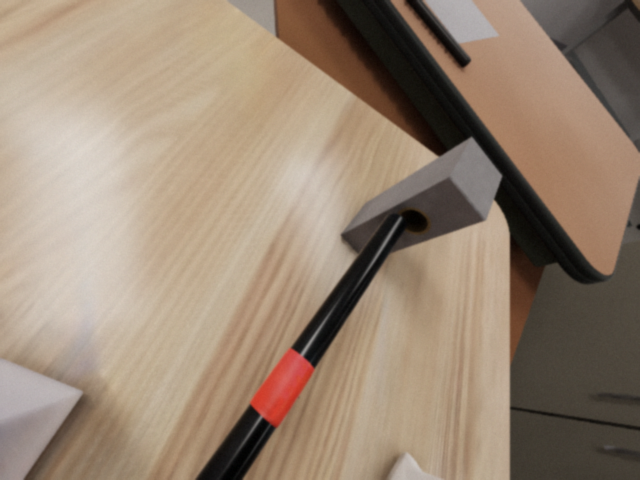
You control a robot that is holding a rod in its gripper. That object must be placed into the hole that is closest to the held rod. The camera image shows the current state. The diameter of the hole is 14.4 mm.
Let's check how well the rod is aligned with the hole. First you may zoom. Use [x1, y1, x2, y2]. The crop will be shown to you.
[350, 170, 460, 280]
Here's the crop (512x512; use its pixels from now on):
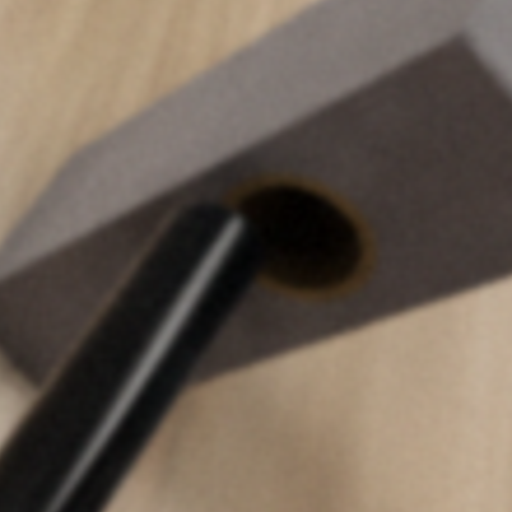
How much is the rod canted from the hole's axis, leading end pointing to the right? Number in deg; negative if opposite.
+2
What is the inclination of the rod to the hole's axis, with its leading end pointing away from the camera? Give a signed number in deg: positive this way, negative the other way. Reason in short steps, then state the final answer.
Leading end at (218, 237)
30 mm back along its center line: (83, 432)
If it were straight, that would be at (94, 429)
The difference has a component of 8.6 px further from the camera
At about 5.94 px/mm, that's 8.6 / 5.94 = 1.4 mm
Its tail end leans asin(1.4 / 30) = 3° that way, so its leading end points nearer to the camera
=> -3
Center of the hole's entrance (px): (294, 239)
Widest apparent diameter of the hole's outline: 136 px
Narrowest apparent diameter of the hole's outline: 97 px
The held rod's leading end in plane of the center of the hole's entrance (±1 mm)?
No
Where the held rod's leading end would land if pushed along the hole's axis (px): (238, 206)
